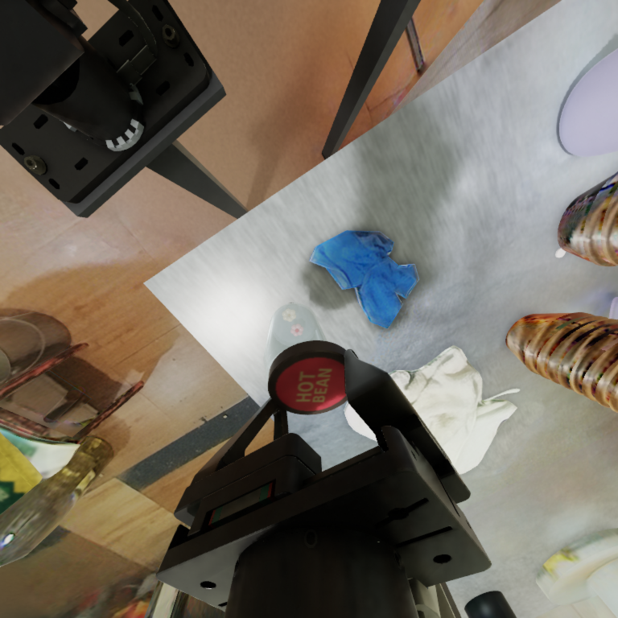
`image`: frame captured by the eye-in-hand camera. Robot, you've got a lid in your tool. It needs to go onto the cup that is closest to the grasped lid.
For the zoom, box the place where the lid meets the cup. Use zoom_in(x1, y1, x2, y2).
zoom_in(220, 280, 380, 440)
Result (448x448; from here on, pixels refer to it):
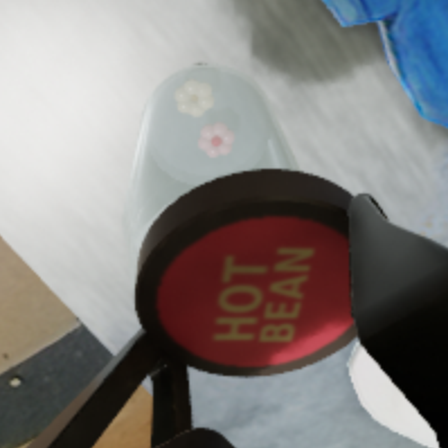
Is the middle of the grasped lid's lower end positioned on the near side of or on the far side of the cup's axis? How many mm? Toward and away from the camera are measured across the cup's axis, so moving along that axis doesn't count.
near side, 7.4 mm
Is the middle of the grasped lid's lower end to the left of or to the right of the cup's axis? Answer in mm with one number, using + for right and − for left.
10.7
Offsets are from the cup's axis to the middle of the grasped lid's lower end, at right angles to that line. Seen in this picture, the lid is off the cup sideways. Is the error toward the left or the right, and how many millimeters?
Toward the right, 10.7 mm
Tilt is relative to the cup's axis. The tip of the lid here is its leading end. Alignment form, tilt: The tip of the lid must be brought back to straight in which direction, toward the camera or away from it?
The tip must be brought back 10.4° away from the camera.
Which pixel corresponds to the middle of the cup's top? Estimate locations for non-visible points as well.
(225, 269)
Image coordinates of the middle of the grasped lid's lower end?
(259, 266)
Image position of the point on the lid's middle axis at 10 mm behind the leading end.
(264, 293)
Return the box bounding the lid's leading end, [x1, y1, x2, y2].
[137, 169, 376, 344]
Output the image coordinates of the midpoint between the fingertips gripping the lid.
(262, 272)
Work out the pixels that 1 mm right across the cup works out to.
3.2
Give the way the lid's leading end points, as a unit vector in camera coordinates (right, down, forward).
[-0.11, -0.47, 0.88]
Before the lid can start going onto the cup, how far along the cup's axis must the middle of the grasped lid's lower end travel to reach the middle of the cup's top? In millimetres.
11.3 mm
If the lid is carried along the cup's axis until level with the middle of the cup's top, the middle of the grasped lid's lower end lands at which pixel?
(255, 243)
